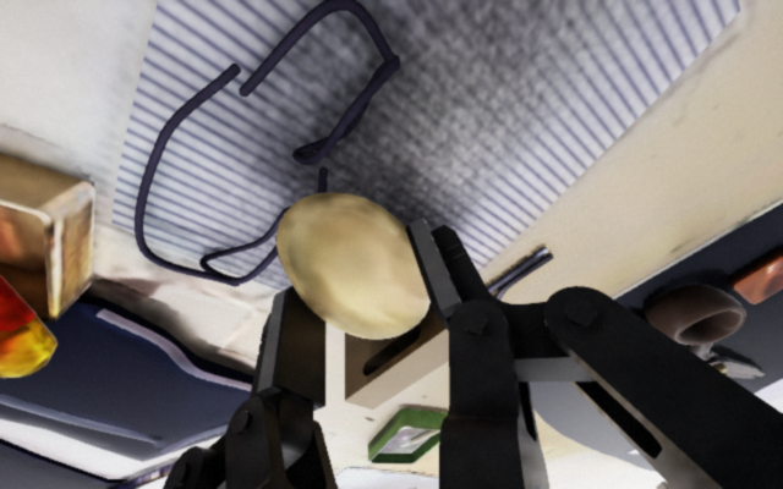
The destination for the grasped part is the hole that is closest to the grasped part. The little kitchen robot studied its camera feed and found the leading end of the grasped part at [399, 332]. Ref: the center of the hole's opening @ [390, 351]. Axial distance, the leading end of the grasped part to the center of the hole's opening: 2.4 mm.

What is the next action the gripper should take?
Swing the grasped part's tail end 16 degrees toward the bottom of the picture and 20 degrees away from the viewer, pivoting on its leading end. Shift the grasped part 9.5 mm toward the bottom of the picture and 4.2 mm away from the viewer. Then guide it straight in.
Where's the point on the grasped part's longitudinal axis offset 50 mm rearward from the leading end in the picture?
[349, 259]
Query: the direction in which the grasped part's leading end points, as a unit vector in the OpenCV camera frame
[0.36, 0.68, 0.63]
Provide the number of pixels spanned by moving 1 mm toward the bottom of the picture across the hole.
2.3
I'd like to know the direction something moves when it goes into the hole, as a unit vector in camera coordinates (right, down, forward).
[0.73, 0.49, 0.48]
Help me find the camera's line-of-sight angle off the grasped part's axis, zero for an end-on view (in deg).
36 degrees
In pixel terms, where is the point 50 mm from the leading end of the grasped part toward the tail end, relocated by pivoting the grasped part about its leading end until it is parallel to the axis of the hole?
[302, 285]
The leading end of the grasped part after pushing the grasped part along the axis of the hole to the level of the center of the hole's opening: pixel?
[403, 334]
